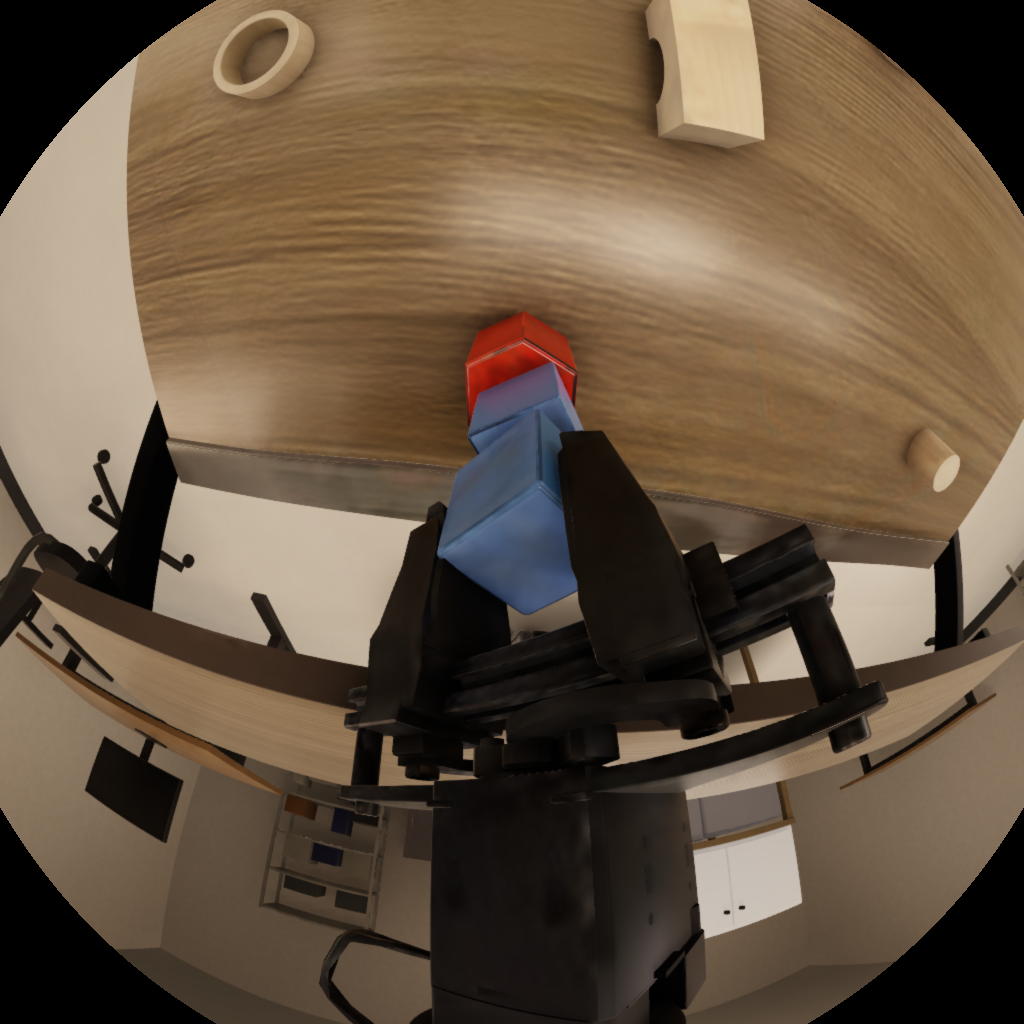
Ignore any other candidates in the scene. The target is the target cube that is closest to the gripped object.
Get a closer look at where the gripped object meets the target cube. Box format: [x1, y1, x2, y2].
[380, 320, 680, 620]
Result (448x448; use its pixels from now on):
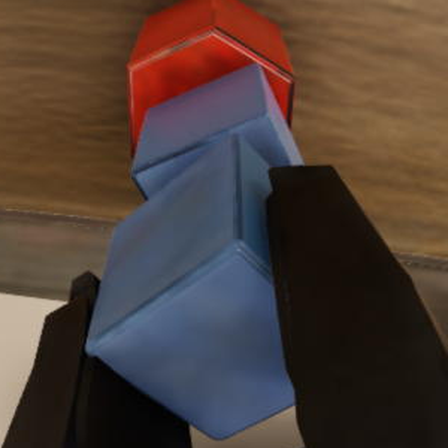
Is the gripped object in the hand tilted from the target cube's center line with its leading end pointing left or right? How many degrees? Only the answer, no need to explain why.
Right, 1°
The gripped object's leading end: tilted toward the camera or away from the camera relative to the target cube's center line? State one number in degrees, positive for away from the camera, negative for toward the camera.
-1
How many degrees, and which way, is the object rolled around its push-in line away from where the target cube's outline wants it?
17° counterclockwise.
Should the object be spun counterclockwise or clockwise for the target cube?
Clockwise
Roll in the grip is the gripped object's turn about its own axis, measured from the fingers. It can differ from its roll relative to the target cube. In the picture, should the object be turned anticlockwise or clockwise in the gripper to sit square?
clockwise
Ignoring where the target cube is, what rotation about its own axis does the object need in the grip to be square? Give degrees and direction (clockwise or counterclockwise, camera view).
7° clockwise
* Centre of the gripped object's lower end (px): (227, 237)
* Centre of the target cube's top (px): (229, 207)
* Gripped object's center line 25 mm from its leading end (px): (226, 339)
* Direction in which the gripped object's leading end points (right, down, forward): [0.04, -0.65, 0.76]
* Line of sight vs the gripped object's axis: 36°
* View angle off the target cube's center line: 33°
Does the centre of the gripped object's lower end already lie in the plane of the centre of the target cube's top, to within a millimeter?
No
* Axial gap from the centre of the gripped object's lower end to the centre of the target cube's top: 9 mm
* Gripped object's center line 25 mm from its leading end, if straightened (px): (228, 338)
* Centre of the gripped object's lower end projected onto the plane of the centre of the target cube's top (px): (227, 208)
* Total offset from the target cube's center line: 1 mm
